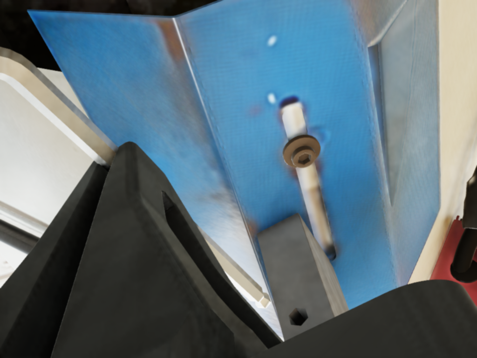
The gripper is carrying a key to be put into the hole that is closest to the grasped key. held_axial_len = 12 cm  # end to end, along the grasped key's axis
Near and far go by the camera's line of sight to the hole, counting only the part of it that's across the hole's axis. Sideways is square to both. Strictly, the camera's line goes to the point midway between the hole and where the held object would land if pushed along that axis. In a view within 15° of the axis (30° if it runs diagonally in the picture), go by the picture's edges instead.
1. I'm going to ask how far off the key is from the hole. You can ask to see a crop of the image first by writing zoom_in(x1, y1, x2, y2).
zoom_in(200, 220, 330, 350)
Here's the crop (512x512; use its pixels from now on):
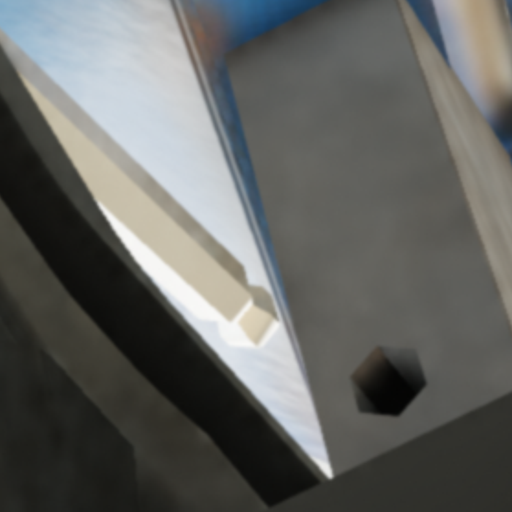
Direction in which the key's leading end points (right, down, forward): [0.44, 0.54, 0.72]

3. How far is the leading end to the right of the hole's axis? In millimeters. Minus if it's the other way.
-5.3
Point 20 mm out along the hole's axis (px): (298, 275)
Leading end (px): (258, 327)
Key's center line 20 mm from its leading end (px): (154, 230)
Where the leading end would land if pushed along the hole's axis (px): (323, 399)

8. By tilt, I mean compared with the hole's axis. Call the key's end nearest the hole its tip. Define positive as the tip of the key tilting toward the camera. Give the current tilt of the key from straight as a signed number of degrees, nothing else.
-4

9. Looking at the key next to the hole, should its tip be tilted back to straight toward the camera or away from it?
Its tip should be tilted back toward the camera.
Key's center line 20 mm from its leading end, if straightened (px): (154, 212)
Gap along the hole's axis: 14.4 mm
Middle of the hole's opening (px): (387, 380)
